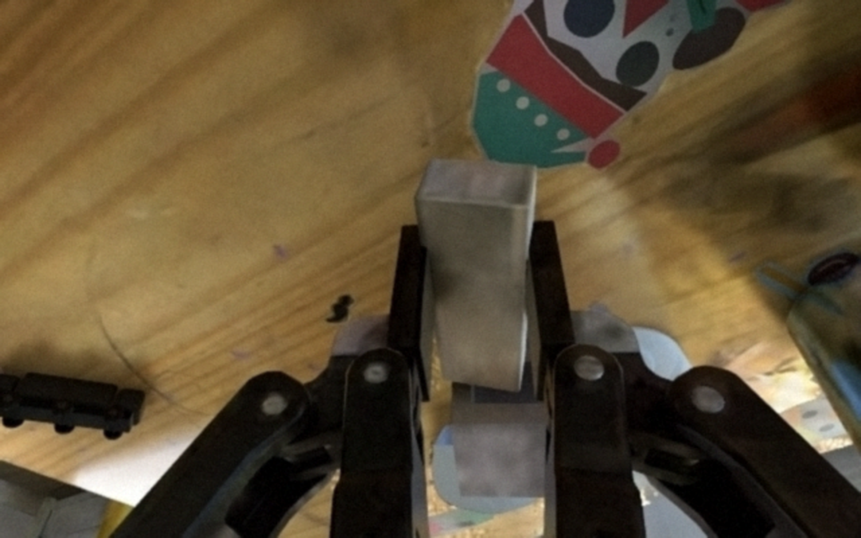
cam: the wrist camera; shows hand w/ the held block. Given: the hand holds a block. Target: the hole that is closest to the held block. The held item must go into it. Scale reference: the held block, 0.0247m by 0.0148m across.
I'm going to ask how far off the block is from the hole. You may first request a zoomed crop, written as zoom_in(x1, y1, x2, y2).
zoom_in(310, 140, 690, 520)
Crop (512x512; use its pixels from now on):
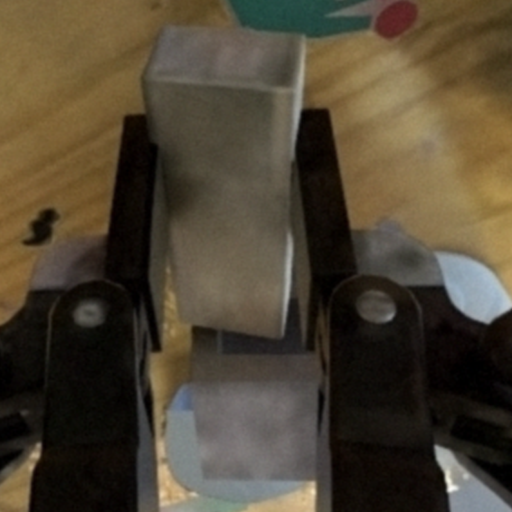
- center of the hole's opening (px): [271, 325]
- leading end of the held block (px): [234, 305]
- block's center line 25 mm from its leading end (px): [232, 242]
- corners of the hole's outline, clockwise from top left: [217, 299], [323, 297], [330, 354], [217, 354]
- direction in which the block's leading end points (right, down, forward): [0.10, 0.67, 0.74]
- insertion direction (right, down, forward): [0.10, 0.72, 0.69]
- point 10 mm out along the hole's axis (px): [272, 300]
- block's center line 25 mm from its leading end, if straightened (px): [231, 235]
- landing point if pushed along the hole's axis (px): [235, 314]

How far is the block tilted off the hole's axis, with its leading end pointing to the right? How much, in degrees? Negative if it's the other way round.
-0.4

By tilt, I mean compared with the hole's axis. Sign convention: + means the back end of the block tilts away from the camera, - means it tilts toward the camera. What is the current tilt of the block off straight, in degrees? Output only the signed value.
-4.1

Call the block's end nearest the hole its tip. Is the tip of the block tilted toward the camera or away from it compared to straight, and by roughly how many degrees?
Away from the camera, 4.1°

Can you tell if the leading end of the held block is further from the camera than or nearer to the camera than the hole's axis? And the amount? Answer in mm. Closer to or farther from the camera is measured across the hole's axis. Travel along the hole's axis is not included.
further, 3 mm

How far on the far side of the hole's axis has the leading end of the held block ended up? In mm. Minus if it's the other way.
3

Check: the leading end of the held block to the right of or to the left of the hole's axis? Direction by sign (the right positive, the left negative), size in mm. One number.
-9

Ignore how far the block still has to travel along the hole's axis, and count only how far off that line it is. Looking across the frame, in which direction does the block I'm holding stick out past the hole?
To the left.

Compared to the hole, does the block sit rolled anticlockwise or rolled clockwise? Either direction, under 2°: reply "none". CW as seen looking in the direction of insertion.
clockwise

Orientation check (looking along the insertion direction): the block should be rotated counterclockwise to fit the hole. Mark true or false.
True

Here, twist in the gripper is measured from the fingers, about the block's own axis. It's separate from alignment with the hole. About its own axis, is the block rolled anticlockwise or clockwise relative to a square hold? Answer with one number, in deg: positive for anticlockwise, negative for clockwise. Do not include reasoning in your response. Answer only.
-11.4

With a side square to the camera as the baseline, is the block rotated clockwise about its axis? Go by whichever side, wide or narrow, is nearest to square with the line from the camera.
yes
